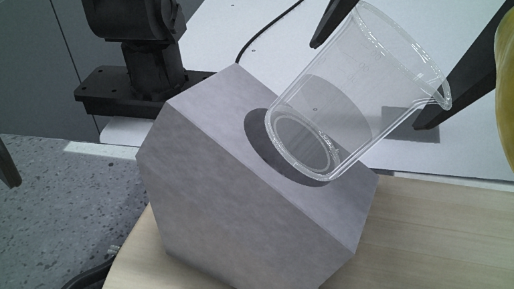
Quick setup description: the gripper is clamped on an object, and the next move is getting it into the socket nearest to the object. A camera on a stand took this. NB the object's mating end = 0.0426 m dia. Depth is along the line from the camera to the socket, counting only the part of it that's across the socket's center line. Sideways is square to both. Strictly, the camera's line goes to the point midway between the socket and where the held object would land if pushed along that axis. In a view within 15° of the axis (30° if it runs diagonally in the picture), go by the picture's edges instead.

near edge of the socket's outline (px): [271, 167]
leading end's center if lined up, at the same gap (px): [294, 139]
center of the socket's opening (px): [290, 145]
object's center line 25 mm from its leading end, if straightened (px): [335, 102]
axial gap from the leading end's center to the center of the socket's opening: 3.4 mm
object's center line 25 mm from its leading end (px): [339, 106]
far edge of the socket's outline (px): [305, 127]

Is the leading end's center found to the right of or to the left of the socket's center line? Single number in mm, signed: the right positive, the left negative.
3.4
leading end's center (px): [301, 144]
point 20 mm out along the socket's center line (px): [316, 112]
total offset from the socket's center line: 3.5 mm
